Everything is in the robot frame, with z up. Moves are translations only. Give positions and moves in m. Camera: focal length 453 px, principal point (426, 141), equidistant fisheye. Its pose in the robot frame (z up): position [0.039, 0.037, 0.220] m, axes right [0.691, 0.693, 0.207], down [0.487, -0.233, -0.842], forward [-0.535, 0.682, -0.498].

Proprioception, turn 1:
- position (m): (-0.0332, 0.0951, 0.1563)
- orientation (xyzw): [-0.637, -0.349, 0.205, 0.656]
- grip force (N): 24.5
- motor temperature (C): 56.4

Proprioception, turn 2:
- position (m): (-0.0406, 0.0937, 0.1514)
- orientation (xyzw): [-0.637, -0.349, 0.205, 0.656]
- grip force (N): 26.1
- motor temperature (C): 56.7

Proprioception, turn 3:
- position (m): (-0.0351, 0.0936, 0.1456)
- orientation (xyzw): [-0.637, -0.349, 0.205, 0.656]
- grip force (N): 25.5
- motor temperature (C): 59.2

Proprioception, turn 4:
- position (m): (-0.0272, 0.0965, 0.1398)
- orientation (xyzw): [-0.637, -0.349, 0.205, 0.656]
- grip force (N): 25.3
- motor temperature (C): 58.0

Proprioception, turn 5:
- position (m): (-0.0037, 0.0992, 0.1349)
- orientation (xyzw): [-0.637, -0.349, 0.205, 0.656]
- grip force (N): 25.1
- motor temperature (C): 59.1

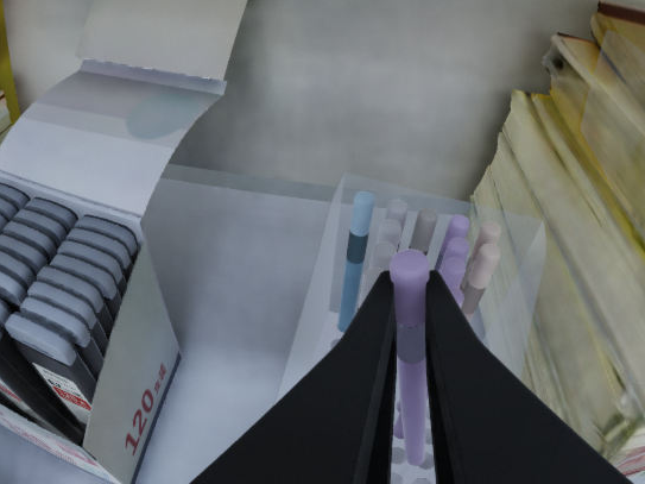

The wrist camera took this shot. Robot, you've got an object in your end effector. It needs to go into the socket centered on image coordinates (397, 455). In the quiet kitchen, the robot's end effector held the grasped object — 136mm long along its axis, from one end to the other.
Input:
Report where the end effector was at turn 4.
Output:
(-0.0272, 0.0965, 0.1398)
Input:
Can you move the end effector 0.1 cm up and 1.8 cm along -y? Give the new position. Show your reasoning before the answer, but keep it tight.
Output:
Now at (-0.0037, 0.0992, 0.1349)
Move by (0.0000, -0.0180, 0.0010)
x: -0.0037 + 0.0000 = -0.0037
y: 0.0992 - 0.0180 = 0.0812
z: 0.1349 + 0.0010 = 0.1359
=> (-0.0037, 0.0812, 0.1359)
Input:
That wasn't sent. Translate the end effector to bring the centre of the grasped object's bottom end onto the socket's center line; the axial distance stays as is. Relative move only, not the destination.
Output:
(-0.0078, -0.0019, 0.0000)
